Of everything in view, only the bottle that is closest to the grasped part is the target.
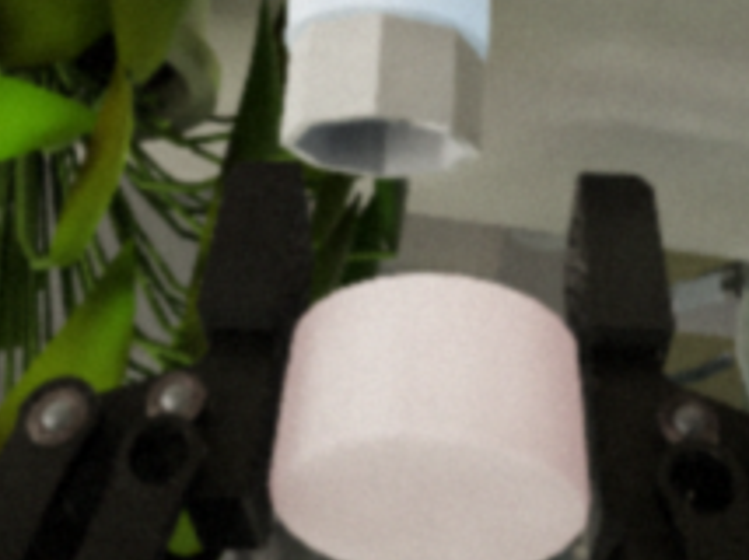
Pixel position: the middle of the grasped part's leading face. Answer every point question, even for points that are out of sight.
[433, 360]
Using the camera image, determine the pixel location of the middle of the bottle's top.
[380, 149]
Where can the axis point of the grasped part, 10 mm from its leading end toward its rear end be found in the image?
[430, 453]
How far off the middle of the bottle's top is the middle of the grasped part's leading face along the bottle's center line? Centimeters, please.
2.56 cm
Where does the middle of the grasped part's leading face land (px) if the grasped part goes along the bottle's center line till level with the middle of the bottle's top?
[443, 127]
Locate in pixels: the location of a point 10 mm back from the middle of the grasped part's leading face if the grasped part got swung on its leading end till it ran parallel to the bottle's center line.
[429, 465]
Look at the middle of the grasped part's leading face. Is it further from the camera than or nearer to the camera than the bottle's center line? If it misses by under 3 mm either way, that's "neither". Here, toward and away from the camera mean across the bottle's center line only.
nearer
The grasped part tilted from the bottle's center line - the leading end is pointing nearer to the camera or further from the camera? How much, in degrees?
23.9° further
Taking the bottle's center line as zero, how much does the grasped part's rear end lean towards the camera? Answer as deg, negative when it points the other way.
23.9
